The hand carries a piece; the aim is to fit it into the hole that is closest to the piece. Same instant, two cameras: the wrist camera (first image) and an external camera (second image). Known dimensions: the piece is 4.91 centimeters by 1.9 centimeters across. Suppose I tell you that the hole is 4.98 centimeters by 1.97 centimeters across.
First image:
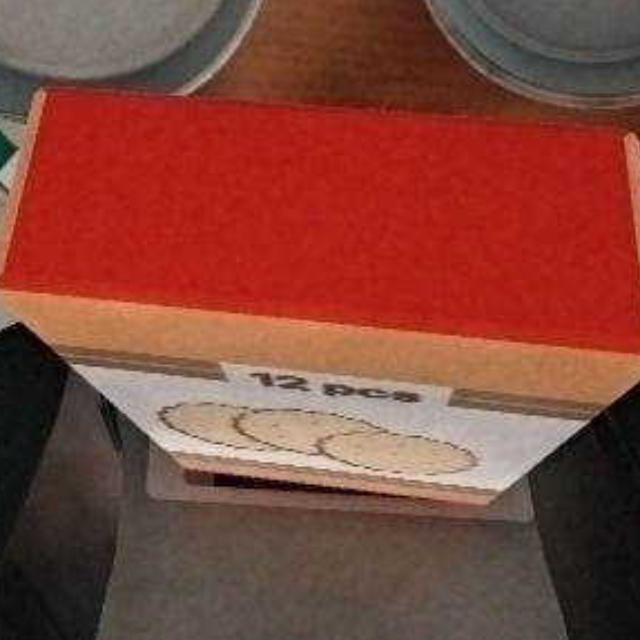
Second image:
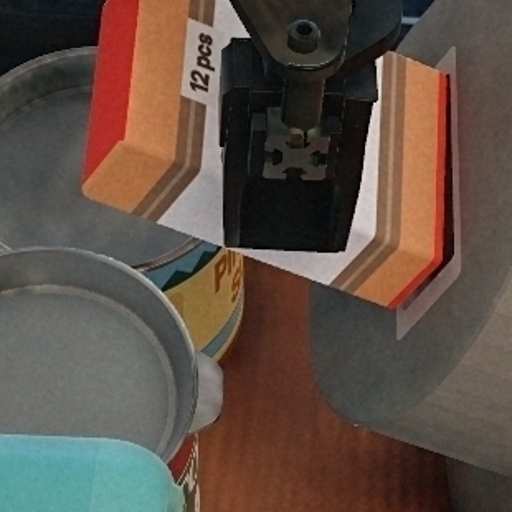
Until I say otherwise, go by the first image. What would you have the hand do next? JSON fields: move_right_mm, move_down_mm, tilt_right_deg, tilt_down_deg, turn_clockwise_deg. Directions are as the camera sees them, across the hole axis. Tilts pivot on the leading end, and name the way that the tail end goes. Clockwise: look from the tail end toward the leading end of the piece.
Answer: {"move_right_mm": 0.1, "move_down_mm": 0.4, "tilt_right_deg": 0, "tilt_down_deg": 0, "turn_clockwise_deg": -4}
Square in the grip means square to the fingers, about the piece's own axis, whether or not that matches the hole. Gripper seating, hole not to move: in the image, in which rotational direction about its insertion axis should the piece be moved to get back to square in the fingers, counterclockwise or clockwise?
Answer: Counterclockwise
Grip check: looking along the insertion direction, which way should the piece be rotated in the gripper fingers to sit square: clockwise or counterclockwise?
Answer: Counterclockwise
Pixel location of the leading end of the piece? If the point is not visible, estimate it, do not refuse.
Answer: (334, 427)
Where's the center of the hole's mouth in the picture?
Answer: (335, 431)
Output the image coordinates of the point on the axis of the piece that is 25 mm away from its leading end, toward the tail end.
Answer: (331, 383)
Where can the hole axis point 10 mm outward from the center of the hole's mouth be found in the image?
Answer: (334, 415)
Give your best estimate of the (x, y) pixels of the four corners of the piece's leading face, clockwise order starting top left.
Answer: (197, 356), (490, 388), (486, 507), (175, 468)
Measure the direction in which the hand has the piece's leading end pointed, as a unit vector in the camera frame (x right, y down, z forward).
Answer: [0.05, 0.39, 0.92]
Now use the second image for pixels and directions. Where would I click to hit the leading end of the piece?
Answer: (422, 191)
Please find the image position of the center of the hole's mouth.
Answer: (426, 190)
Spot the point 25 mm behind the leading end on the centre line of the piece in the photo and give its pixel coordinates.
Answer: (316, 150)
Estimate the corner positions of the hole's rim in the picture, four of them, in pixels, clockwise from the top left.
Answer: (449, 71), (454, 260), (402, 312), (400, 125)
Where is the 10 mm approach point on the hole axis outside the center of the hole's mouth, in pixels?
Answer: (384, 174)
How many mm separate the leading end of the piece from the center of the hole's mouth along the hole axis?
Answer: 1 mm
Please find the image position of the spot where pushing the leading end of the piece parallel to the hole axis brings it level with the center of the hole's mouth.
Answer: (425, 192)
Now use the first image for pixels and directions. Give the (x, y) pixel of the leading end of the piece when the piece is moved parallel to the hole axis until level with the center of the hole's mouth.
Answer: (335, 428)
